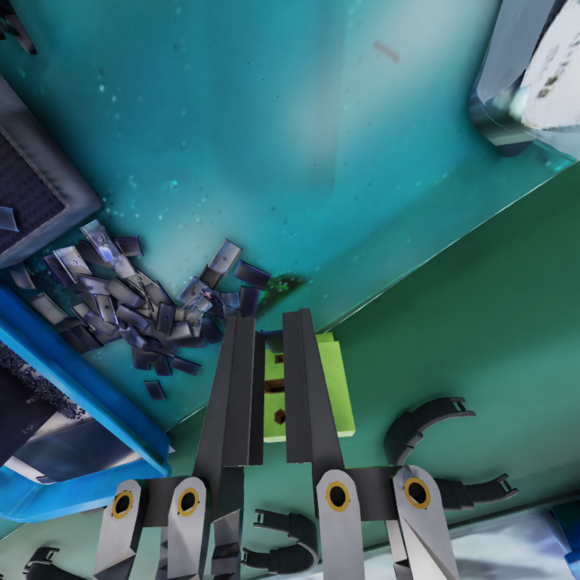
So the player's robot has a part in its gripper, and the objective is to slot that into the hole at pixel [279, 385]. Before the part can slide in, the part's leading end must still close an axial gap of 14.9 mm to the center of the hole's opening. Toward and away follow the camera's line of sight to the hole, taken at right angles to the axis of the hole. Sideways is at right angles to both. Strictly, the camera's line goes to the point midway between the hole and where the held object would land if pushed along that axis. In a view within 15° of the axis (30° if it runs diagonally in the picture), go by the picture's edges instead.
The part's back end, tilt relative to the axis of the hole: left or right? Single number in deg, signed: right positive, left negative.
+0.3

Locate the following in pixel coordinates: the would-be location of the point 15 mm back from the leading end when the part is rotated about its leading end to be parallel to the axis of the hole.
[279, 340]

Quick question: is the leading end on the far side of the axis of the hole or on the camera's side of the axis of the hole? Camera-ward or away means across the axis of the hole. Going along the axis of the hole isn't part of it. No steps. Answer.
Far side

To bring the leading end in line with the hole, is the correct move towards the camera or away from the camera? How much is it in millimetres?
11 mm towards

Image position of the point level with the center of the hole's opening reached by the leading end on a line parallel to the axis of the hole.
[288, 359]

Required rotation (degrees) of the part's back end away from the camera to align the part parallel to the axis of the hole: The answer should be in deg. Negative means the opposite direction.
+0.5

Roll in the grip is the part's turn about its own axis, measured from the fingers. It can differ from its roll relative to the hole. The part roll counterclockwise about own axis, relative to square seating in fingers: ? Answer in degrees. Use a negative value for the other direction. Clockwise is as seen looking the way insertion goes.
+0.2

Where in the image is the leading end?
[284, 351]

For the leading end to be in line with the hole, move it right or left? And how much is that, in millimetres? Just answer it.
13 mm left

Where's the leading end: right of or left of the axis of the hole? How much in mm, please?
13 mm right

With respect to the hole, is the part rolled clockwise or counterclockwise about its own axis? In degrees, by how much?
0.2° clockwise

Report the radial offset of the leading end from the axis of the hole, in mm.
17
